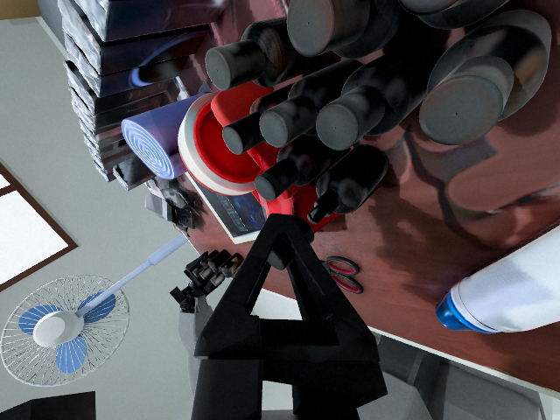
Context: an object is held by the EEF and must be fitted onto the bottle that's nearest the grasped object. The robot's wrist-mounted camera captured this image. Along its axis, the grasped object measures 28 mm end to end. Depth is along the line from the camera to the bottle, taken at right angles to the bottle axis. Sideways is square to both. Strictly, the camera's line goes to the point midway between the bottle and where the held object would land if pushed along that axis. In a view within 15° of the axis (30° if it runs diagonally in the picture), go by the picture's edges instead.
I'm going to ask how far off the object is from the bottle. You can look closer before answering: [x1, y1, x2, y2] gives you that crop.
[250, 180, 350, 280]
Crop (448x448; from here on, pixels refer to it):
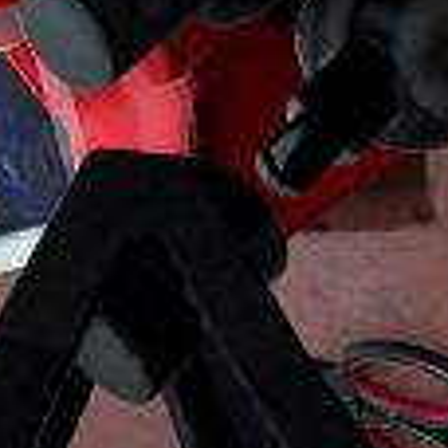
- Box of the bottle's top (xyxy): [255, 147, 306, 198]
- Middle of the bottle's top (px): (280, 173)
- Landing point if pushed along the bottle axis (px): (278, 173)
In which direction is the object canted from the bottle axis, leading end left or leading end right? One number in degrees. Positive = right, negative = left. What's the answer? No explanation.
3.3
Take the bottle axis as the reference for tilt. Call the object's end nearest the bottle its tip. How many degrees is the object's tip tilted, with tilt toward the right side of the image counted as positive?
3.3°
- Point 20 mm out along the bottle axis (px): (198, 256)
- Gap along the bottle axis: 12 mm
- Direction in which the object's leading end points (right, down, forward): [0.68, -0.52, 0.52]
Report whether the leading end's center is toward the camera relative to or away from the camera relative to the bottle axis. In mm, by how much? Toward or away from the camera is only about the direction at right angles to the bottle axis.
0 mm
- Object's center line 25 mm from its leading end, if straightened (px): (118, 335)
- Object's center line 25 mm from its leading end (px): (111, 327)
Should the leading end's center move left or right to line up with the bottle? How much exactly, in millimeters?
0 mm
